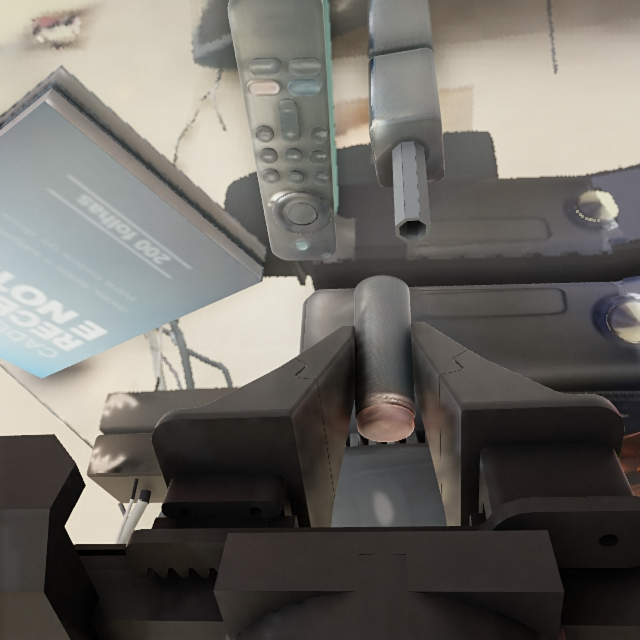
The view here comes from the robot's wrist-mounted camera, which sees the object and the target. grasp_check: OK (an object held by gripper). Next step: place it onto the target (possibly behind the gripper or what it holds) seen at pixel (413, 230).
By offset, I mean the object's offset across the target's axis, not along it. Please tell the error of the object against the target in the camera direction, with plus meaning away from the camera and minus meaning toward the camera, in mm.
-6.0 mm
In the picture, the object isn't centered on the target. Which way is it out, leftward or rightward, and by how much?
Leftward, 11.0 mm
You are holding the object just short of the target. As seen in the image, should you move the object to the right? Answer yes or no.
Yes
